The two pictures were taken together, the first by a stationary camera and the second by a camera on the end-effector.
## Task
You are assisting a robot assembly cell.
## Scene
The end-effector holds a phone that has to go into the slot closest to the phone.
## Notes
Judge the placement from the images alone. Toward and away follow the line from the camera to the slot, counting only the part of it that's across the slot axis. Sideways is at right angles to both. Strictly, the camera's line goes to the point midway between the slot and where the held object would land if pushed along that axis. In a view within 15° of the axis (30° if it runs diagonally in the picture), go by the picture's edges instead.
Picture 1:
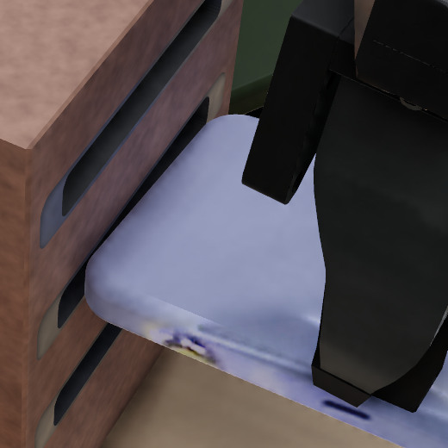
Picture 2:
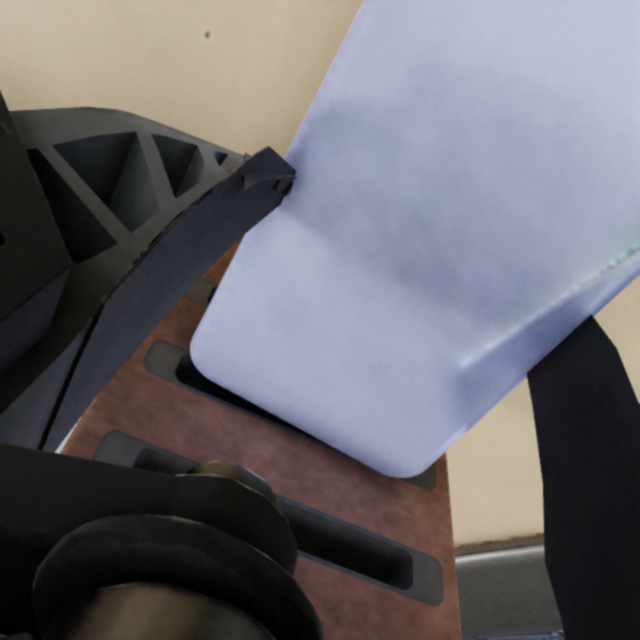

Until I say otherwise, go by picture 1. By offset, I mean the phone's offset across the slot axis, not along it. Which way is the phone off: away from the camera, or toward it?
toward
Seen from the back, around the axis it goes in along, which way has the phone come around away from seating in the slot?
Clockwise
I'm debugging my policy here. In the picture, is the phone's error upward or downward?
Upward
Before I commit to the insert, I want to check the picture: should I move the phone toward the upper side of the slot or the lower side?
Move it toward the lower side in the picture.
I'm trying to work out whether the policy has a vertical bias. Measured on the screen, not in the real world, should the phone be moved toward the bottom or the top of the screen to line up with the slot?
Bottom
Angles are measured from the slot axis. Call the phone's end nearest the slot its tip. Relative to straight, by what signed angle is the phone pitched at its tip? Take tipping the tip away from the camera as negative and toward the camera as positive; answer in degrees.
-3°
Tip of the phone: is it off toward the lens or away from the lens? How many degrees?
Away from the lens, 3°
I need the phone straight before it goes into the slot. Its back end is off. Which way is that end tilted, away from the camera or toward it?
Toward the camera.
